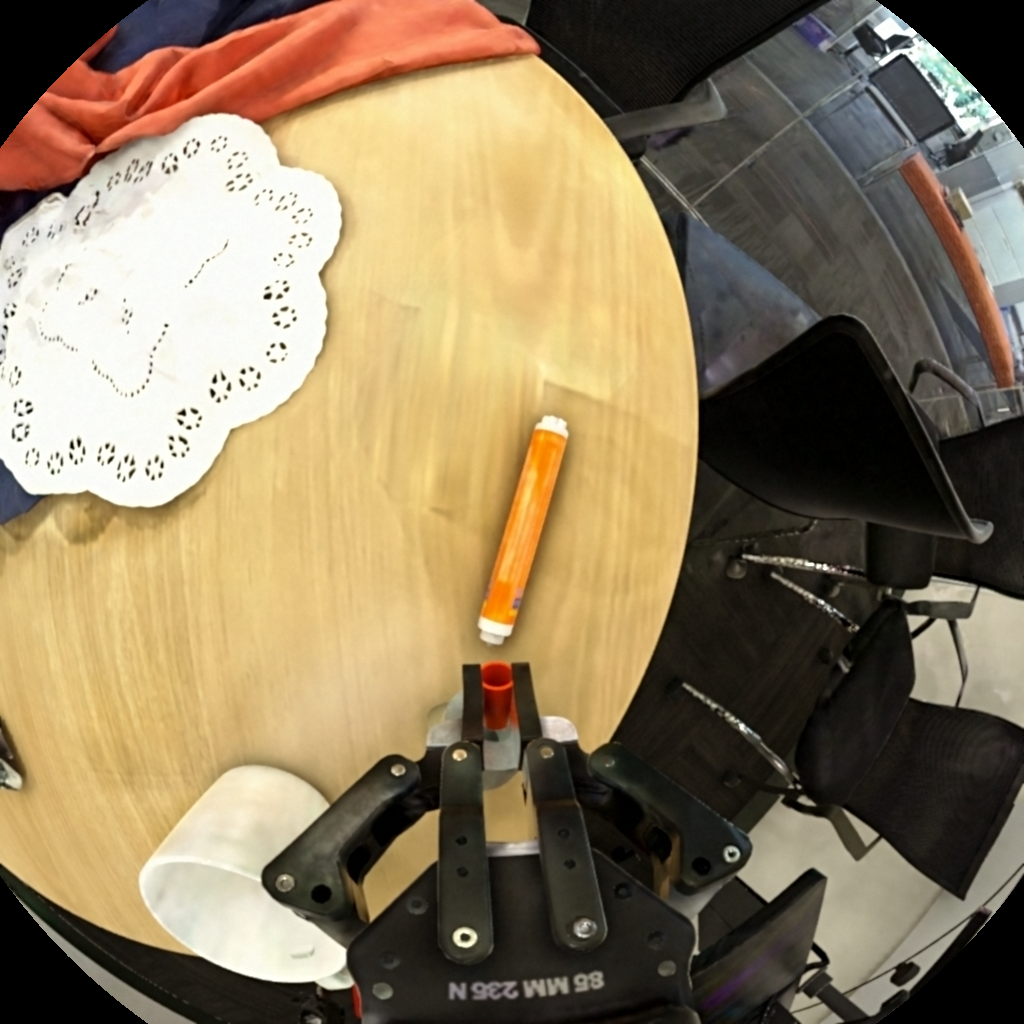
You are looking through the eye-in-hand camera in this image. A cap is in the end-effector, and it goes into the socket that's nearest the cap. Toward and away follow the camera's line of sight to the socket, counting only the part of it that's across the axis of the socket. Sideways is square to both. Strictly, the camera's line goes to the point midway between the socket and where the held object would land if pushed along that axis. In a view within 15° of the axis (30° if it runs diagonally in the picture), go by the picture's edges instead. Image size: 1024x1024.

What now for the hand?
Swing the cap's back end 19.5° to the right, pivoting on its leading end. Then push it straight in.
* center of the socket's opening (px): [493, 725]
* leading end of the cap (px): [496, 721]
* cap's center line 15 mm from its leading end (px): [496, 697]
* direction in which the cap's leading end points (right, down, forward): [-0.03, 0.92, 0.40]
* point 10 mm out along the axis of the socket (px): [501, 714]
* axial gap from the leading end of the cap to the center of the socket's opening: 3 mm
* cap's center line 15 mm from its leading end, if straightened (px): [507, 703]
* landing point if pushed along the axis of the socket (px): [493, 724]
